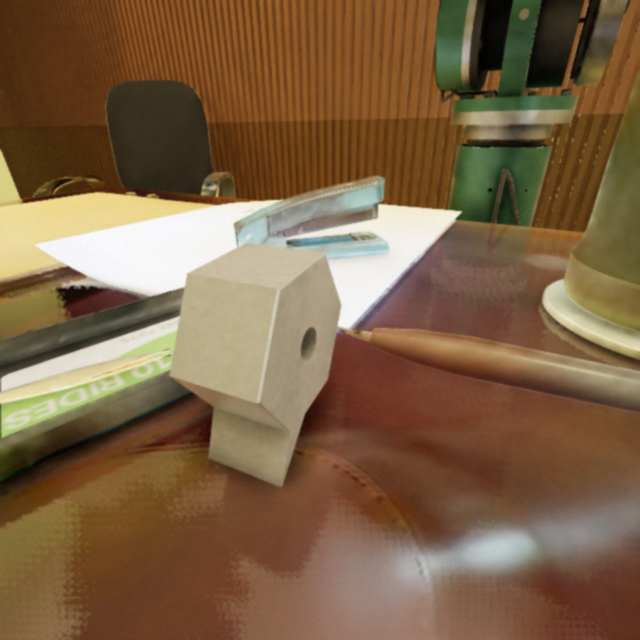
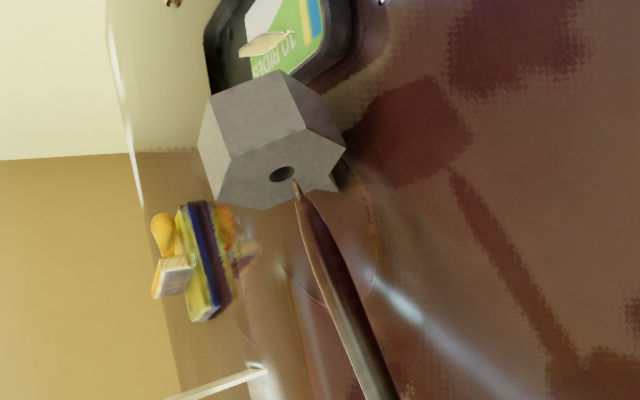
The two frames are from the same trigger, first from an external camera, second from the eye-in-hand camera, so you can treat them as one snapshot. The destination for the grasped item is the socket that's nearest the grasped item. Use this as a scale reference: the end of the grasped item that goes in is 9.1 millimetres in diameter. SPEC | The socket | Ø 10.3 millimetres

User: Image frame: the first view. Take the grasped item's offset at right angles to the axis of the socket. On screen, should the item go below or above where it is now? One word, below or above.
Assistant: below

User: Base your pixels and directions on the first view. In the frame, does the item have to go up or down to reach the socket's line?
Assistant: It has to go down in the frame.

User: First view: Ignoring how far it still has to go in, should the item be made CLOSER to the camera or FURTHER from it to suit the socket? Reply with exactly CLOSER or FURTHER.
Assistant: CLOSER

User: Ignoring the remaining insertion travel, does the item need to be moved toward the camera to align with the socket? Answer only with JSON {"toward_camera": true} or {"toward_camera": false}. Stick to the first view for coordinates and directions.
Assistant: {"toward_camera": true}
